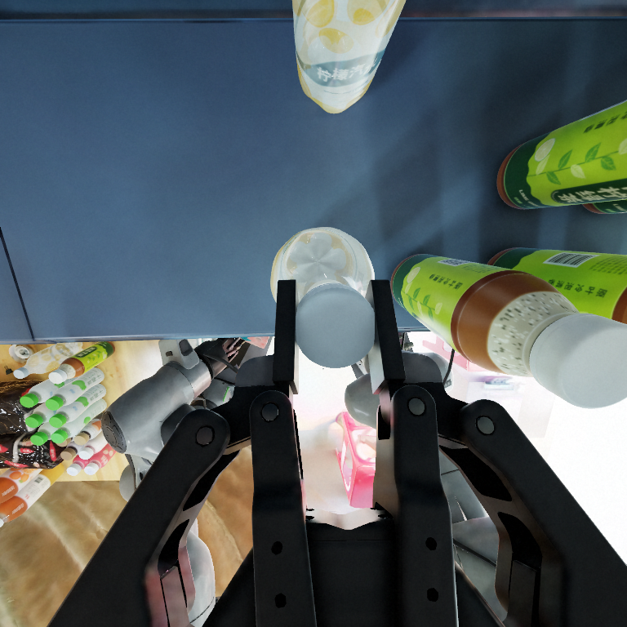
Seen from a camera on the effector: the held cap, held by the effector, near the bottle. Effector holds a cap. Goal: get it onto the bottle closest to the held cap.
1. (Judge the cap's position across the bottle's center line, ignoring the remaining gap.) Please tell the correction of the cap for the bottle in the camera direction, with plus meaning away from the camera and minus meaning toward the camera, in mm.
-2.9 mm

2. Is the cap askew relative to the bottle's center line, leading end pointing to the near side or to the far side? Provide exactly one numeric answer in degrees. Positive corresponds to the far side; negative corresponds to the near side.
+5

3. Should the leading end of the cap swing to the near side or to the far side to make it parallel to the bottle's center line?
Near side
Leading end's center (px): (332, 320)
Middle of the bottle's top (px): (329, 310)
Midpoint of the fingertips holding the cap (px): (332, 293)
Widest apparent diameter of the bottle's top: 60 px
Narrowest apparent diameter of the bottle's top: 57 px
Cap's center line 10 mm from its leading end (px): (335, 326)
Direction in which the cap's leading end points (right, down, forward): [-0.02, -0.21, 0.98]
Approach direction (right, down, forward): [-0.01, -0.29, 0.96]
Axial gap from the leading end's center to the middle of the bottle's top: 4.6 mm
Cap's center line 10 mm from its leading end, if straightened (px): (334, 329)
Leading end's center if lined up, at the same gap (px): (330, 313)
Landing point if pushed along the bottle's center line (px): (331, 316)
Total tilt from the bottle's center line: 5°
